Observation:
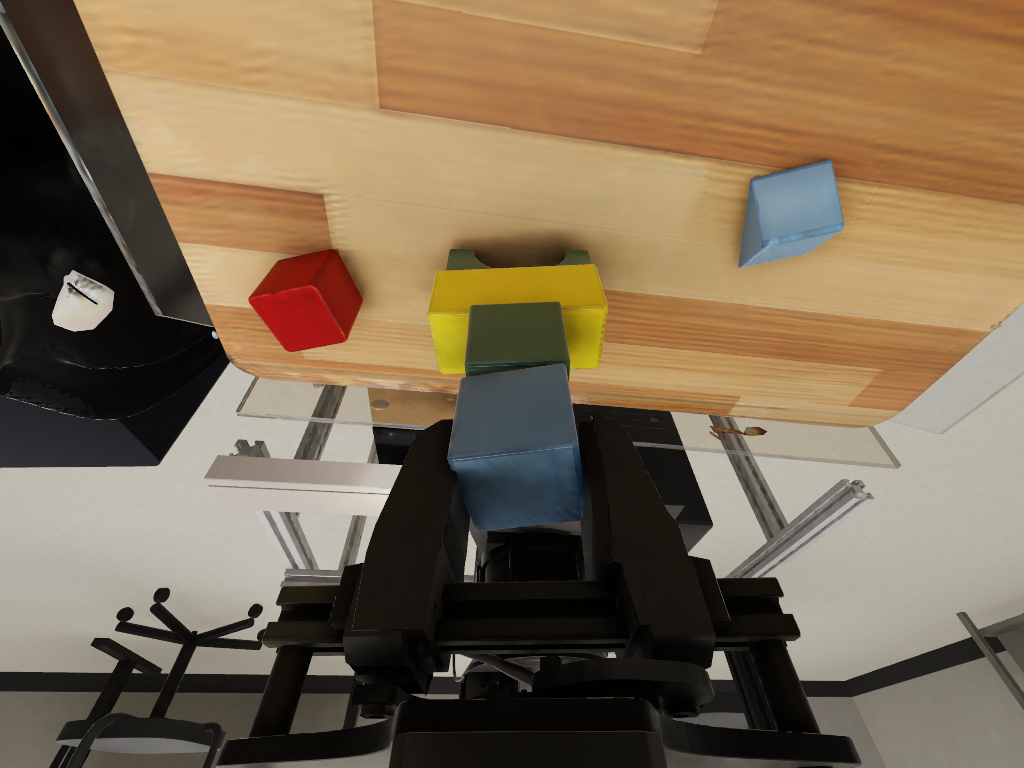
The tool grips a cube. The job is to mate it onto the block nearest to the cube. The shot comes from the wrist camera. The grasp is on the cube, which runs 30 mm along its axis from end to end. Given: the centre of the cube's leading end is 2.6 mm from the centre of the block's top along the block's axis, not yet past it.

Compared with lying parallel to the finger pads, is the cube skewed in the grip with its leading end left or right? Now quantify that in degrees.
0°

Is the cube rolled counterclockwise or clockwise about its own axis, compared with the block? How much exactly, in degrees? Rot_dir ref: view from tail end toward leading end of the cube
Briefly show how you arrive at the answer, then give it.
Across its leading end, its midline runs from [471, 414] to [570, 401]
Matched to the block, that would run from [470, 409] to [570, 406]
So it's rolled about 8° counterclockwise
=> 8° counterclockwise

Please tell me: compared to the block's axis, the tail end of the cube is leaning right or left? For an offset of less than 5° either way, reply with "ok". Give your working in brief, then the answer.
Leading end at [520, 408]
30 mm back along its center line: [521, 493]
If it were straight, that would be at [524, 500]
The difference has a component of 2.4 px left
At about 4.23 px/mm, that's 2.4 / 4.23 = 0.6 mm
Its tail end leans asin(0.6 / 30) = 1° that way, so its leading end points right
=> ok

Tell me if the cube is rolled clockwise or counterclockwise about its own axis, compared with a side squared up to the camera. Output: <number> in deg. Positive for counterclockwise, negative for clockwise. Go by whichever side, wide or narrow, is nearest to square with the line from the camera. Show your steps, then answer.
Across its leading end, its midline runs from [471, 414] to [570, 401]
Square to the camera, that would run from [470, 408] to [570, 407]
So it's rolled about 9° counterclockwise
=> 9

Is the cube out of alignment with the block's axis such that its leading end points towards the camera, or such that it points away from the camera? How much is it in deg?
6° away

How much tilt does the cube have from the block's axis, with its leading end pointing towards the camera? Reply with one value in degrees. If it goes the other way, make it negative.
-6

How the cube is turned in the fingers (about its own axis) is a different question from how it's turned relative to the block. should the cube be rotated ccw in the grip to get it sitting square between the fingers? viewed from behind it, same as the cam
no
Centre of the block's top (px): [518, 400]
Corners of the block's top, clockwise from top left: [463, 365], [572, 360], [566, 430], [474, 434]
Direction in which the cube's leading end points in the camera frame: [0.01, -0.62, 0.78]
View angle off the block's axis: 46°
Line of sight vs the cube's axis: 42°
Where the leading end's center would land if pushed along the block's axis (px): [519, 401]
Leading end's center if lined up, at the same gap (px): [519, 407]
